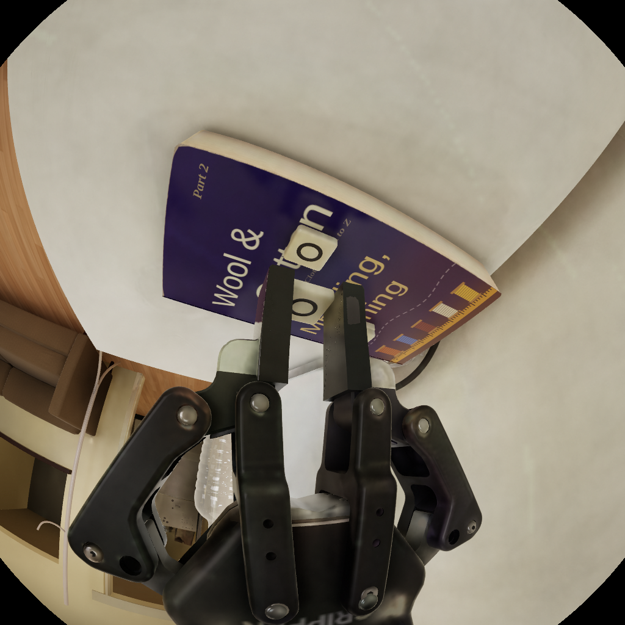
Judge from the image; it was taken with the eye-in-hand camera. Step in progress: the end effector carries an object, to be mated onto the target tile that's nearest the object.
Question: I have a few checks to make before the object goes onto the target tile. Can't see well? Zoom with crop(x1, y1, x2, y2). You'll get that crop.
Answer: crop(230, 190, 370, 330)
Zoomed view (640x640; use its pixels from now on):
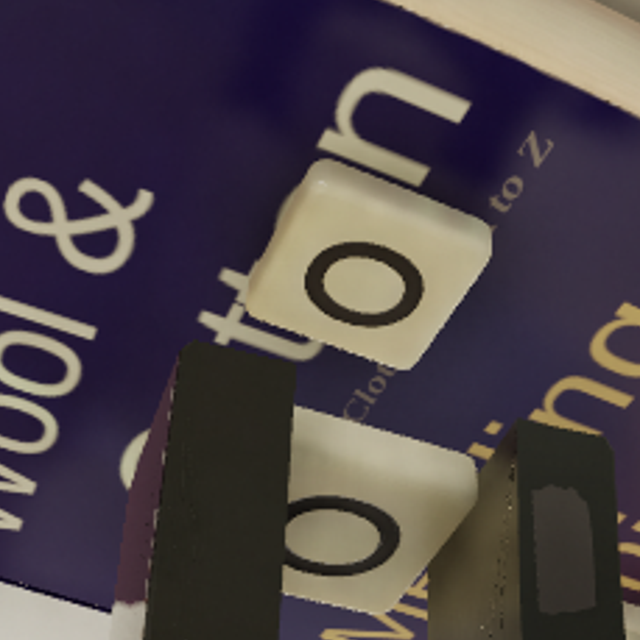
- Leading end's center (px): (331, 498)
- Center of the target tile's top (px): (365, 284)
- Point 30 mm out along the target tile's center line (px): (349, 522)
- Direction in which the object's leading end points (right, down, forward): [-0.04, -0.79, 0.61]
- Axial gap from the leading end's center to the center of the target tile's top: 25.3 mm
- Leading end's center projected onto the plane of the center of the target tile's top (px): (346, 304)
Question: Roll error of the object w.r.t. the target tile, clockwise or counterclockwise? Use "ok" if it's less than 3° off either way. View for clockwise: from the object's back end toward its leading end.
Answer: ok
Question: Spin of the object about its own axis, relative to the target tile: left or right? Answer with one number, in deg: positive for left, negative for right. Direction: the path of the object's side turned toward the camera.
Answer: 0.5
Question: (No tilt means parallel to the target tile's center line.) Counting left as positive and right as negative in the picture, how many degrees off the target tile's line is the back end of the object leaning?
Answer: -4.3°
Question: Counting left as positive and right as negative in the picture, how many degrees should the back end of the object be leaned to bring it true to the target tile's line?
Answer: 4.3°
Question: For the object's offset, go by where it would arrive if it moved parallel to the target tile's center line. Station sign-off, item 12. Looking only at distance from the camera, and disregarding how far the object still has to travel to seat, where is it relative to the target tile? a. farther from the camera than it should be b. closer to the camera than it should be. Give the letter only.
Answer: a
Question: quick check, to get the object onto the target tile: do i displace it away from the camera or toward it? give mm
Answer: toward the camera, 2.7 mm
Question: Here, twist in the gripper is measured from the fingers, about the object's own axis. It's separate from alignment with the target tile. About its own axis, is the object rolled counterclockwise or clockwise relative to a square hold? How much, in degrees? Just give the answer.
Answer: 5.3° clockwise
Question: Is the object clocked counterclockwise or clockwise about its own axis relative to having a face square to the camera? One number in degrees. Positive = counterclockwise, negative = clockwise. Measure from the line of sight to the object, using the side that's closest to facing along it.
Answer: -24.1
